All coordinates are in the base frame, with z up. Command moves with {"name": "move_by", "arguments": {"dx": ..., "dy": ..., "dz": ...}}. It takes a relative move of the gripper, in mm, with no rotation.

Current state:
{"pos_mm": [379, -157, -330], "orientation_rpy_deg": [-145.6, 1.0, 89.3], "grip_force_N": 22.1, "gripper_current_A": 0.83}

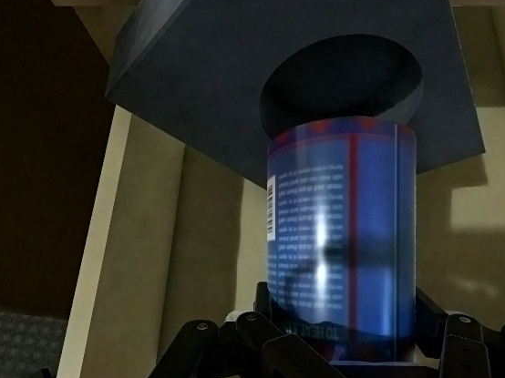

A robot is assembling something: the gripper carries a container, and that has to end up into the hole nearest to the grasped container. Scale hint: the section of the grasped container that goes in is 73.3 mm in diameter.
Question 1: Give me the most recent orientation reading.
[-145.6, 1.0, 89.3]
